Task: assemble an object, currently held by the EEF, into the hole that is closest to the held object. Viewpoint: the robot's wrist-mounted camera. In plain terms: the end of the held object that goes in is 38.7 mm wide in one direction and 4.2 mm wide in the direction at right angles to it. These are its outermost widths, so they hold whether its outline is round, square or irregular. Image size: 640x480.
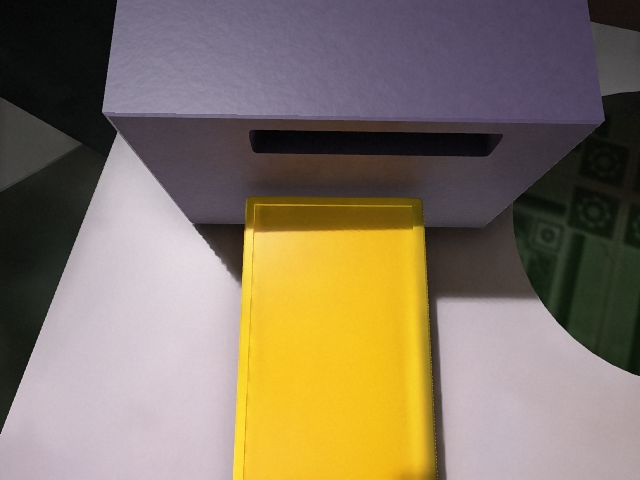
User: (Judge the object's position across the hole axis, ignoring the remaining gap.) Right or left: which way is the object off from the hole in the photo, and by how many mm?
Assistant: Left, 7.9 mm
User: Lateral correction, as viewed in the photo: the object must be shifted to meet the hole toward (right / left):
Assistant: Right
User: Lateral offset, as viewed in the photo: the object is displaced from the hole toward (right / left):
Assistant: Left
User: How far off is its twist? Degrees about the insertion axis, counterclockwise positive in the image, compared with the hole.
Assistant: +3
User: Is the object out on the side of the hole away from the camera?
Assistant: Yes
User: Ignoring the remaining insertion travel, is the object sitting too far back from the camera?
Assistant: Yes.
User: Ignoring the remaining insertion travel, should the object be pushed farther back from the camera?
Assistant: No.
